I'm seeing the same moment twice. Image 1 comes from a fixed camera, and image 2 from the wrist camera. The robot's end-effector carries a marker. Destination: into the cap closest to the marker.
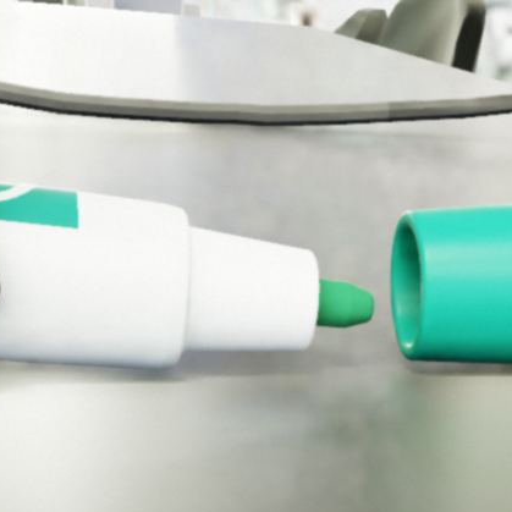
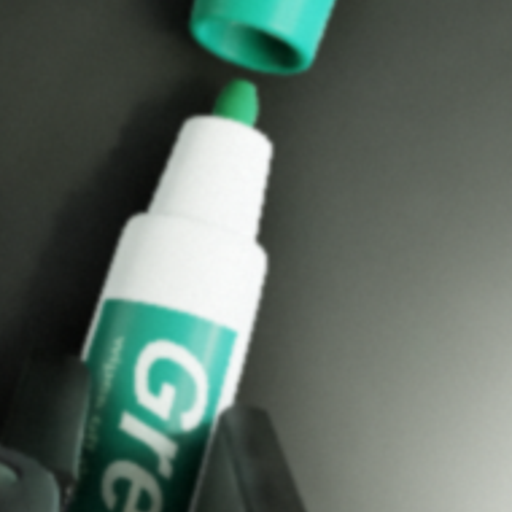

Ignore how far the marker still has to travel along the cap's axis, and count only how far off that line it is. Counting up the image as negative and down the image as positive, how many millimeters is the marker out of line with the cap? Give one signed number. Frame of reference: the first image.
+2 mm
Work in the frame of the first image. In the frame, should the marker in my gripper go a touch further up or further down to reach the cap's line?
up
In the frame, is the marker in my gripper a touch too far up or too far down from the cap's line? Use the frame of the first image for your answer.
down
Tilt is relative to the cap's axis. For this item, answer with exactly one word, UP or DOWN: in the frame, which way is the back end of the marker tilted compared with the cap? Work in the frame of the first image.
UP
